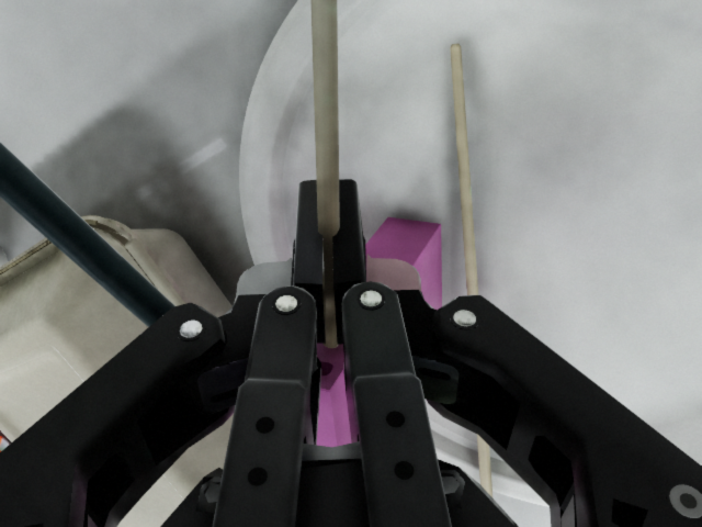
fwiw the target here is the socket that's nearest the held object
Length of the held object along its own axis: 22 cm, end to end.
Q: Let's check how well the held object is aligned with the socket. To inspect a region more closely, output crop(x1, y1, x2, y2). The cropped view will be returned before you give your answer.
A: crop(240, 240, 400, 400)
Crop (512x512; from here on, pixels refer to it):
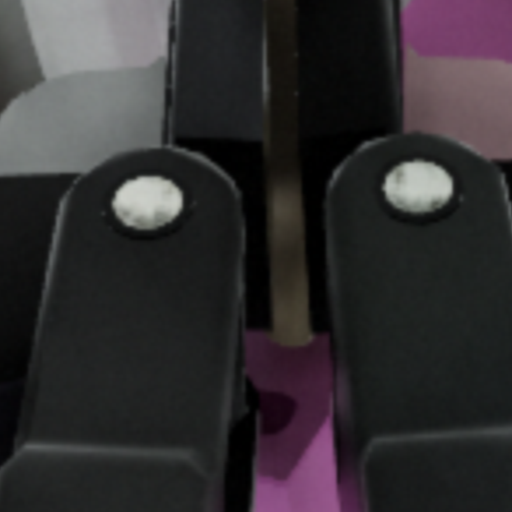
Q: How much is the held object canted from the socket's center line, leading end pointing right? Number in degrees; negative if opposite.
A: -4
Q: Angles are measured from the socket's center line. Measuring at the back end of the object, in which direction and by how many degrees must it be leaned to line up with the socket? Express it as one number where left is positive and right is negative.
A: +4°
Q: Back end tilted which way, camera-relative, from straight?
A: Toward the camera.
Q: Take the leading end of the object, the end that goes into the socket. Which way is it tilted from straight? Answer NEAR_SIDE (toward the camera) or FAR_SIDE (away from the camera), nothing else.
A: FAR_SIDE
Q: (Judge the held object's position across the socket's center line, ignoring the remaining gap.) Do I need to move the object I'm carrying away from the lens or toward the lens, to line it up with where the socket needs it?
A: I need to move it toward the lens.
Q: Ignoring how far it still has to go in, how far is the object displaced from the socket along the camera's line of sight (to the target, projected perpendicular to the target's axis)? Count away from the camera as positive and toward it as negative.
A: +9.1 mm
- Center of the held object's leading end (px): (291, 328)
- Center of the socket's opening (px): (262, 412)
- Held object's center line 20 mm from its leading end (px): (287, 166)
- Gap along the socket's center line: 1.2 mm
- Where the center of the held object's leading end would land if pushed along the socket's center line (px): (292, 338)
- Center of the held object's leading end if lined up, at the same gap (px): (261, 401)
